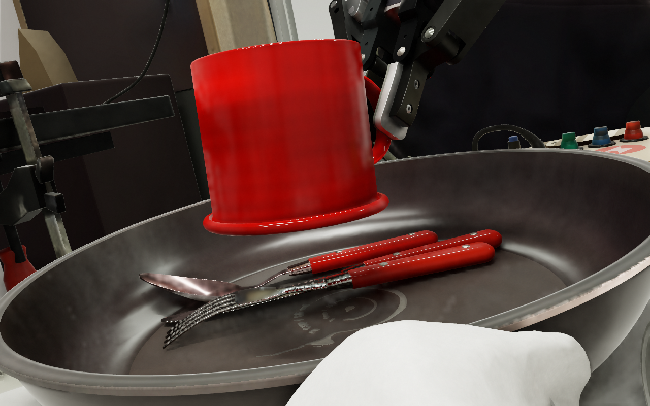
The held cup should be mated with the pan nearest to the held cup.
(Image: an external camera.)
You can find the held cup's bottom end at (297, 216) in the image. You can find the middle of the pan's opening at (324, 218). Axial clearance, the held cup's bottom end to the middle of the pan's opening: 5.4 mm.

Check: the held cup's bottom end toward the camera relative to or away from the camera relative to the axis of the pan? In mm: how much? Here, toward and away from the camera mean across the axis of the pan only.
Can't tell exactly from this view: somewhere between 8.0 mm toward and 2.0 mm away. A closer look or another angle would help.
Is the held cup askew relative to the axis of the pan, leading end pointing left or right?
Left
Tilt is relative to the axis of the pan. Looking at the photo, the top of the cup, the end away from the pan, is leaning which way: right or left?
right
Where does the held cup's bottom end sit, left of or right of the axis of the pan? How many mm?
Left, 12.8 mm
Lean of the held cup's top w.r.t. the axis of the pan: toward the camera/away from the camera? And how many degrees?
Away, 3 degrees
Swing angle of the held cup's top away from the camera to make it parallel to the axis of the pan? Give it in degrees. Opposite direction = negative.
-3
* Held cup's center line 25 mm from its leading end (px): (290, 166)
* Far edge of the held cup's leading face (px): (296, 203)
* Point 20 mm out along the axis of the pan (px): (316, 181)
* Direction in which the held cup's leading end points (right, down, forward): [0.13, 0.98, 0.15]
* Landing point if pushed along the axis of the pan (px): (299, 226)
